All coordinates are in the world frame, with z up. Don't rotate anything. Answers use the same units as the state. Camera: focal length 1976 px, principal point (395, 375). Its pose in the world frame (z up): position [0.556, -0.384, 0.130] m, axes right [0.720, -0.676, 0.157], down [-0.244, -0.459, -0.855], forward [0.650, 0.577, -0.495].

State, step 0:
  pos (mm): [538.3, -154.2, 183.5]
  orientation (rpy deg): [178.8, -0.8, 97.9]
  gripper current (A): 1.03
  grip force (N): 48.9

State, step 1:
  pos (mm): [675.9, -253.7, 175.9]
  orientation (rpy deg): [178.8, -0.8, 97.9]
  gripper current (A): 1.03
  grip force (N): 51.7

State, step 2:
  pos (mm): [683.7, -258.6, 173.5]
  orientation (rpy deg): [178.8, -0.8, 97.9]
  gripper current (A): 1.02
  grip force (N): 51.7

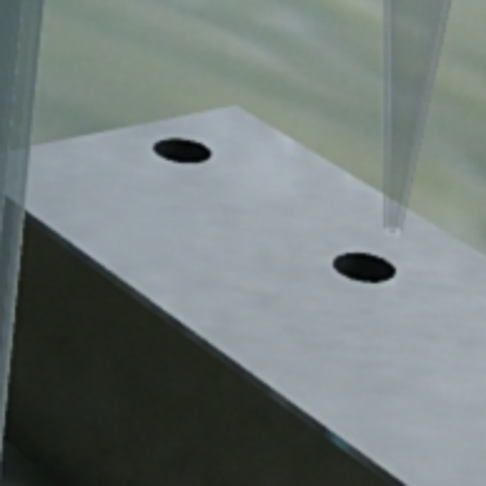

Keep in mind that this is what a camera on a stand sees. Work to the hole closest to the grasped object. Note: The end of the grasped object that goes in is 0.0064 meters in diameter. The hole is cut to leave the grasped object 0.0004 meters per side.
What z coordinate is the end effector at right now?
173.5

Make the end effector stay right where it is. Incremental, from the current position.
[0.0, 0.0, 0.0]

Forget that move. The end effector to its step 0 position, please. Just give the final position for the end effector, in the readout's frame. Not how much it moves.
[538.3, -154.2, 183.5]

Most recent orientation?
[178.8, -0.8, 97.9]
